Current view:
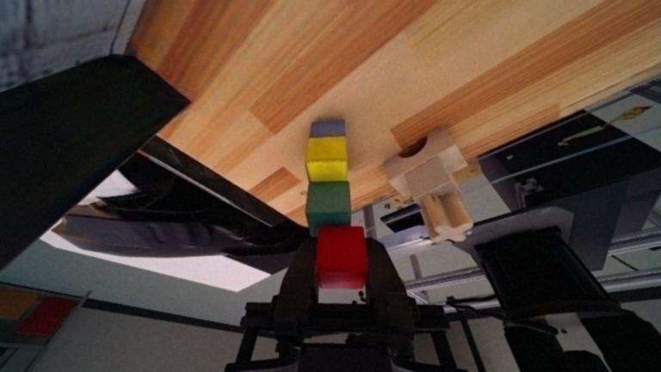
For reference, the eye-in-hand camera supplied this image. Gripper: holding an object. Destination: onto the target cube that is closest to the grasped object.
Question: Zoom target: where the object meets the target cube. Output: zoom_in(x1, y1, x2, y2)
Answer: zoom_in(250, 170, 380, 300)
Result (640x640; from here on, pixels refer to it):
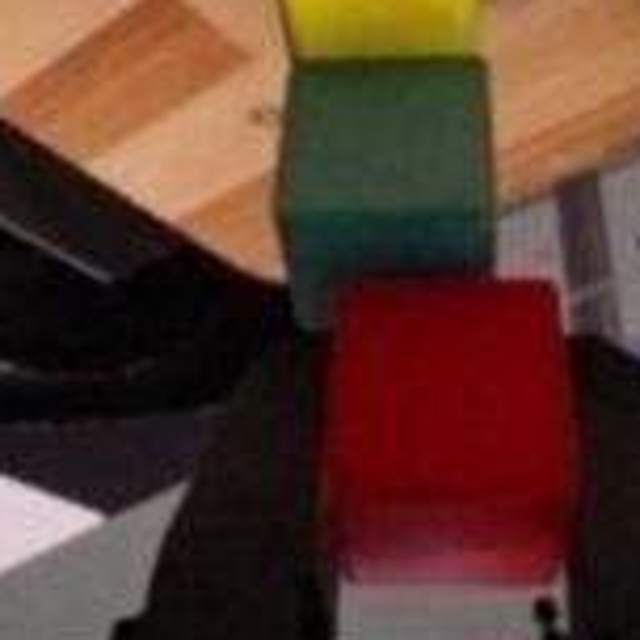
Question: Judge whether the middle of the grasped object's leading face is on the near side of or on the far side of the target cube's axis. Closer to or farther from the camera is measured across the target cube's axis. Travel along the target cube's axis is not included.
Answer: Far side
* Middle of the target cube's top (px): (389, 278)
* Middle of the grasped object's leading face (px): (447, 334)
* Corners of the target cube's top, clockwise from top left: (269, 216), (497, 212), (493, 331), (298, 334)
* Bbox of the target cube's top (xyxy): [269, 212, 497, 334]
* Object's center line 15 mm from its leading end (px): (449, 436)
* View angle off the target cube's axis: 57°
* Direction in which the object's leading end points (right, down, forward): [0.02, -0.71, 0.70]
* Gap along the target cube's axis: 3 mm
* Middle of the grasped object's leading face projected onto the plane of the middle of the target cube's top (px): (447, 318)
